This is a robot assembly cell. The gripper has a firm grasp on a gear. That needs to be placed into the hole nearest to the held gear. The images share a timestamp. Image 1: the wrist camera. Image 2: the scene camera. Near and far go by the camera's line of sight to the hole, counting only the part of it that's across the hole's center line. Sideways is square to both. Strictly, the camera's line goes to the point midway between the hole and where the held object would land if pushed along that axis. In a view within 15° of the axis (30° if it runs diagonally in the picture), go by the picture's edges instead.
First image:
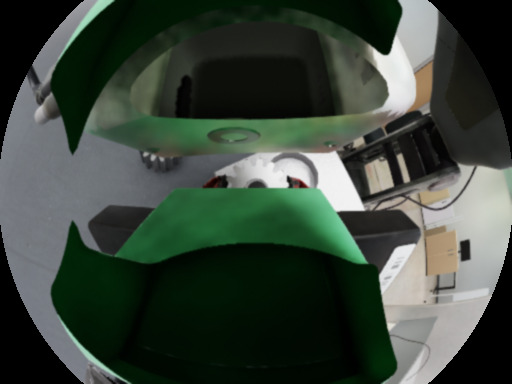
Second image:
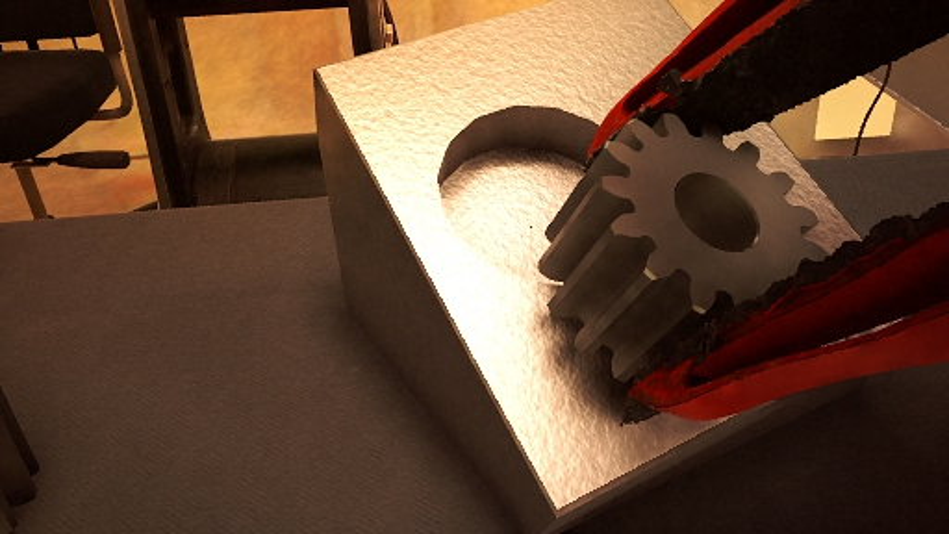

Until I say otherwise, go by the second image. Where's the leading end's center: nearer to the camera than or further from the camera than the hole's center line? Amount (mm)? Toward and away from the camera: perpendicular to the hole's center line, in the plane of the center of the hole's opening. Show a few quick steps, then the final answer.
The second image: leading end at [641, 289], hole at [545, 188]
The first image: leading end at [257, 190], hole at [292, 176]
Let g be the gap along the axis, d the offset away from the second image's camera, and s the offset to the right in the second image
s ≈ 25.8 mm
In the second image it looks -11.5 mm out along the axis: 0.6 g + 0.79 d - 0.1 s = -11.5
In the first image it looks -20.4 mm across the axis (right is positive): 0.99 d - 0.1 s = -20.4
Solving: g = 8.8 mm, d = -18.0 mm
Final answer: 18.0 mm nearer

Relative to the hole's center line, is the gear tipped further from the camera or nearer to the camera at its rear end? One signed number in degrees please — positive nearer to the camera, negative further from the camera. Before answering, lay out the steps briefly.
Leading end at [641, 289]
20 mm back along its center line: [700, 229]
If it were straight, that would be at [679, 233]
The difference has a component of 14.3 px further from the camera
At about 4.79 px/mm, that's 14.3 / 4.79 = 3.0 mm
Its rear end leans asin(3.0 / 20) = 9° that way, so its leading end points nearer to the camera
Final answer: -9

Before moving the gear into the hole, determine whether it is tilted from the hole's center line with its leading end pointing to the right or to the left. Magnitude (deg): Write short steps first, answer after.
Leading end at [641, 289]
20 mm back along its center line: [700, 229]
If it were straight, that would be at [679, 233]
The difference has a component of 17.5 px to the right
At about 6.15 px/mm, that's 17.5 / 6.15 = 2.8 mm
Its rear end leans asin(2.8 / 20) = 8° that way, so its leading end points to the left
Final answer: 8° left

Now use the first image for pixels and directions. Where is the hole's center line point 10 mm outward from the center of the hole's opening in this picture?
[293, 173]

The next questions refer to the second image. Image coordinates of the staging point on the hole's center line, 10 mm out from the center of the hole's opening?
[555, 160]

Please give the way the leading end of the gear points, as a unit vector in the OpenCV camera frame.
[-0.32, 0.53, 0.79]

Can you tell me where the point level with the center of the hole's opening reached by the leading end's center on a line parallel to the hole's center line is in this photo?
[628, 310]

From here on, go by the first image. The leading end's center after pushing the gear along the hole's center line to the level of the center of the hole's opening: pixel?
[257, 192]
